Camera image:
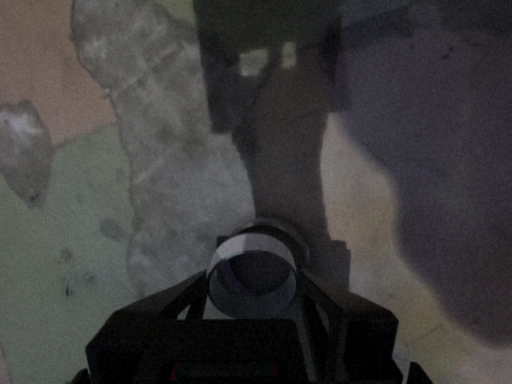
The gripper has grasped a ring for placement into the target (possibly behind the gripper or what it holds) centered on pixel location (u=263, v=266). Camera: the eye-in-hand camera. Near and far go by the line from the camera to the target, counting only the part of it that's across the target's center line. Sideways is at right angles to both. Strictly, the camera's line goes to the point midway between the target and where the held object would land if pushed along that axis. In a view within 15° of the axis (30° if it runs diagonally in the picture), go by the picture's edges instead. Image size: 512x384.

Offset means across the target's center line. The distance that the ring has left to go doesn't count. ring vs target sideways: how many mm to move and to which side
7.7 mm, right

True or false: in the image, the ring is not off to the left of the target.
False

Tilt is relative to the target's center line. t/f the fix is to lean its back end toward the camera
true

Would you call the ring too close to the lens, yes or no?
Yes

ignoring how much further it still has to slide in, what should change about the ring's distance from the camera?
make it farther

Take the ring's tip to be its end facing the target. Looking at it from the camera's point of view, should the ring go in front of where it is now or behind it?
behind

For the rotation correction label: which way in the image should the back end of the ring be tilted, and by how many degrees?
Left, 16°

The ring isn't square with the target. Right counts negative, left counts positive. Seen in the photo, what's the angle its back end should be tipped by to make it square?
16°

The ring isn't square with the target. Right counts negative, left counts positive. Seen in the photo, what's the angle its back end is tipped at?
-16°
